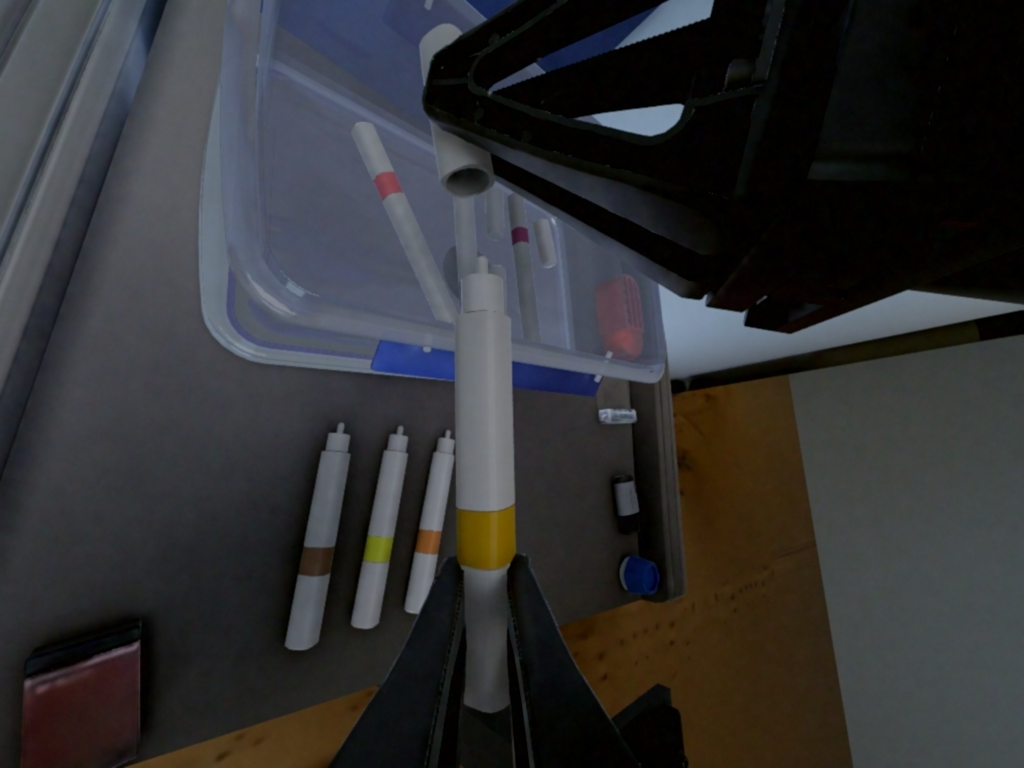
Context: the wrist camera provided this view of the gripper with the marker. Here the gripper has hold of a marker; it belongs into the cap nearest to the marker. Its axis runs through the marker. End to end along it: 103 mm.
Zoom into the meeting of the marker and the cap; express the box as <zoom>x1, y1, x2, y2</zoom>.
<zoom>290, 150, 590, 450</zoom>
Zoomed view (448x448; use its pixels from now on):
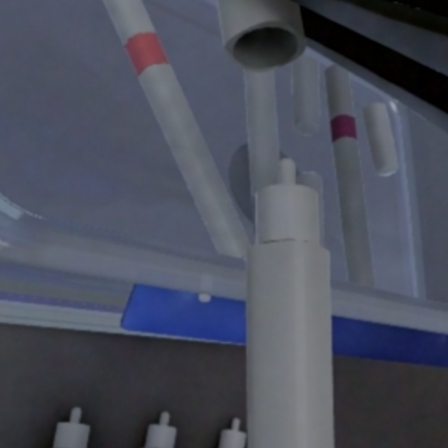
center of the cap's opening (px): (265, 48)
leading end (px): (286, 158)
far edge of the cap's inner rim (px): (269, 67)
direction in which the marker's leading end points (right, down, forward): [-0.02, -1.00, 0.08]
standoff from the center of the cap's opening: 19.0 mm
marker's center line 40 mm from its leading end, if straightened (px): (326, 397)
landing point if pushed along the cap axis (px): (267, 50)
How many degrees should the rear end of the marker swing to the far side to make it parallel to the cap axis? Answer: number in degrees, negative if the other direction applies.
0.1
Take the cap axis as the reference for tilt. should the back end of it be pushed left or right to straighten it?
right
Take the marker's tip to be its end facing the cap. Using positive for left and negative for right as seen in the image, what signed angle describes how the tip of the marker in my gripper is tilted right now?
-8.5°
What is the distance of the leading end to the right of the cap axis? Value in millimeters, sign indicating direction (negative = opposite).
0.3
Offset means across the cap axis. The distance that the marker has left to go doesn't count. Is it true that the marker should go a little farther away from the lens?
No
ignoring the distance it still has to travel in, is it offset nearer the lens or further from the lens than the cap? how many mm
further from the lens, 0.7 mm
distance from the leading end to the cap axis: 0.8 mm
